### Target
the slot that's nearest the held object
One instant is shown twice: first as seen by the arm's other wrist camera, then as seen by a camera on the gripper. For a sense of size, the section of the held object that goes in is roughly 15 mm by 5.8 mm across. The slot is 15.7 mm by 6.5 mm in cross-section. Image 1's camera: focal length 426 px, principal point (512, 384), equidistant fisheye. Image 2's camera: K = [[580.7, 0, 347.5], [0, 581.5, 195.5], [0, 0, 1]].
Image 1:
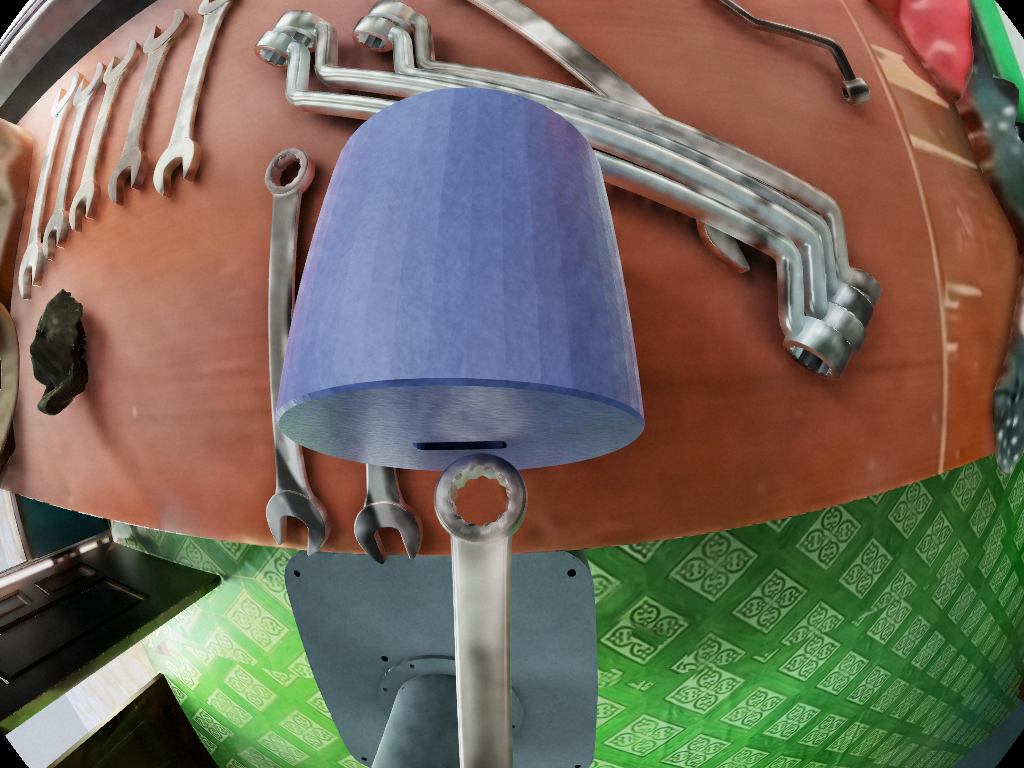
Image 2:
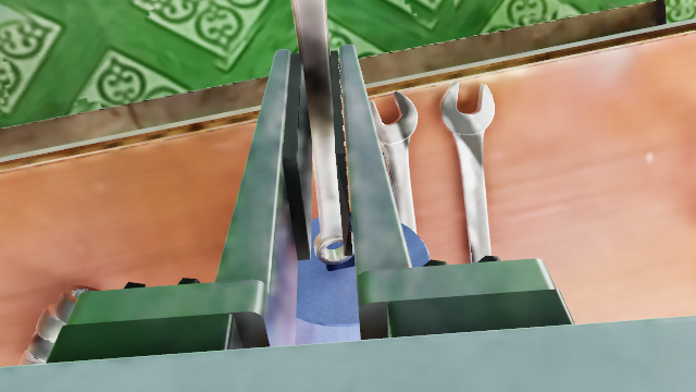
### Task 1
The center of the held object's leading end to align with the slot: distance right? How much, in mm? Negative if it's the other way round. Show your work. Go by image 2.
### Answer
Leading end at (336, 259), slot at (346, 261)
Gap along the axis ≈ 1.7 mm
Pushed straight in, it lands at (337, 263)
Its miss has a component of 9.6 px left
Scale that way ≈ 2.74 px/mm
Offset = 9.6 / 2.74 = 3.5 mm
=> 3.5
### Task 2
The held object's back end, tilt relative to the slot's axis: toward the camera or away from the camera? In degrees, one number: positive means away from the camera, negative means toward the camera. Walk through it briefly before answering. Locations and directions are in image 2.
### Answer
If it were straight, the held object would be seen about 48° from end-on
It's seen about 41° from end-on
Its back end leans 48 - 41 = 7° toward the camera, so its leading end points away from the camera
=> -7
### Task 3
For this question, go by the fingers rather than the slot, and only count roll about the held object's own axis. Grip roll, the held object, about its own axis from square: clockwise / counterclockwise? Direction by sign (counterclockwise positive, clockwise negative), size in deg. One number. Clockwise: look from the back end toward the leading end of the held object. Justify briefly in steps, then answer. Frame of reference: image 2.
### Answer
Across its leading end, its midline runs from (324, 262) to (348, 257)
Square in the fingers, that would run from (324, 260) to (349, 258)
So it's rolled about 9° counterclockwise
=> 9
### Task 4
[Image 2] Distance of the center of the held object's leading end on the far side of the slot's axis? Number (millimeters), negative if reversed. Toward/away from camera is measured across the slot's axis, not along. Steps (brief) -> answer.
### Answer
Image 2: leading end at (336, 259), slot at (346, 261)
Image 1: leading end at (480, 455), slot at (459, 445)
Let g be the gap along the axis, d the offset away from image 2's camera, and s the offset to the right in image 2
s ≈ -3.5 mm
In image 2 it looks 1.1 mm out along the axis: 0.74 g + 0.67 d + 0.01 s = 1.1
In image 1 it looks 1.6 mm out along the axis: 0.98 g + 0.2 d + 0.01 s = 1.6
Solving: g = 1.7 mm, d = -0.2 mm
=> -0.2
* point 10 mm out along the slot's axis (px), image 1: (459, 505)
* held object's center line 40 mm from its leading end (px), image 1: (485, 700)
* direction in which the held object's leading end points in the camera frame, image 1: [-0.03, -0.89, 0.46]
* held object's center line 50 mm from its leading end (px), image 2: (324, 152)
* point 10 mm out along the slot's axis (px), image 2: (344, 240)
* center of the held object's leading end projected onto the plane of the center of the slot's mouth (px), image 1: (480, 445)
